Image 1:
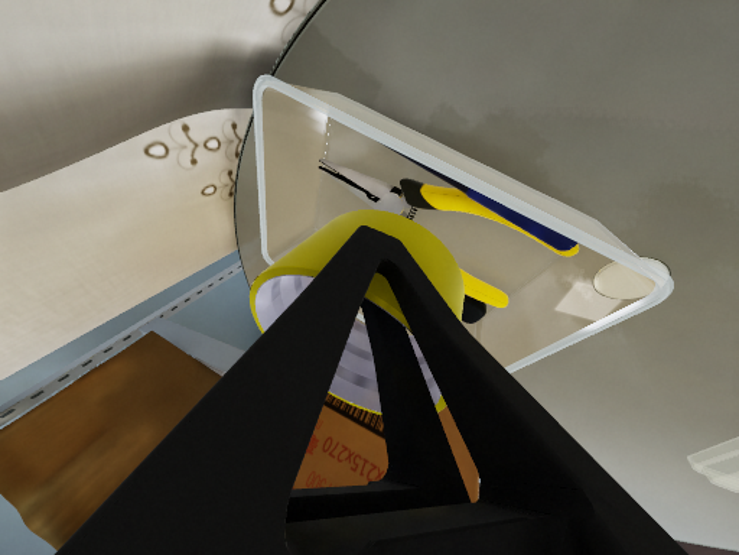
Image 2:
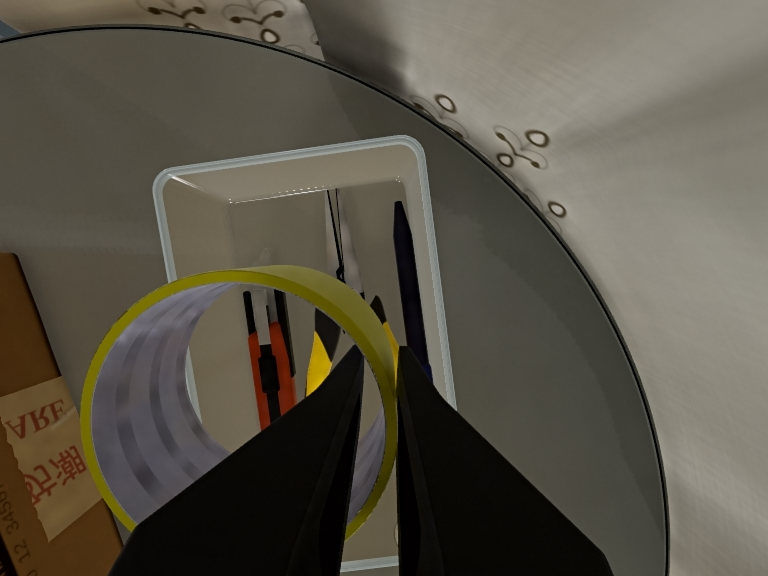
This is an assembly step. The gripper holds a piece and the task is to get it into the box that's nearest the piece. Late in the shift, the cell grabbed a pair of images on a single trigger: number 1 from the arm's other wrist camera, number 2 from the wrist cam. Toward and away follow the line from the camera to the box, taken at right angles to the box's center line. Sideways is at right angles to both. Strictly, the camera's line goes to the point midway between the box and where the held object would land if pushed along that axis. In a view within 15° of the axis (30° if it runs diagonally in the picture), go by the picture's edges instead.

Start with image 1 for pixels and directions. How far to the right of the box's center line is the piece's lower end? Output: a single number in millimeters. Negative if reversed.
-0.2

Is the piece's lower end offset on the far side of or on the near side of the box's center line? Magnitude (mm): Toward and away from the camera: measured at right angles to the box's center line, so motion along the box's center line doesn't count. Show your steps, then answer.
Image 1: leading end at x=379, y=286, box at x=390, y=269
Image 2: leading end at x=285, y=374, box at x=316, y=370
Let g be the gap along the axis, d the offset away from image 1's camera, and s the offset to the right in image 1
s ≈ -0.2 mm
In image 1 it looks 10.4 mm out along the axis: 0.64 g + 0.77 d = 10.4
In image 2 it looks -9.1 mm across the axis (right is positive): -0.79 d + 0.62 s = -9.1
Solving: g = 2.6 mm, d = 11.4 mm
Answer: far side, 11.4 mm
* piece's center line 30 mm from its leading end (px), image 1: x=355, y=326
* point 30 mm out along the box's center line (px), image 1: x=365, y=308
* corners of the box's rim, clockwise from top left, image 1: x=254, y=77, x=677, y=291, x=474, y=388, x=263, y=260
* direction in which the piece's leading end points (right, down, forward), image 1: [0.40, -0.58, 0.72]
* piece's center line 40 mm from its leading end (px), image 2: x=246, y=419
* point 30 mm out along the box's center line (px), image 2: x=297, y=398
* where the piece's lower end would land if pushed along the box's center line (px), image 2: x=287, y=372
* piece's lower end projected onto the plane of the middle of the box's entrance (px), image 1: x=381, y=283
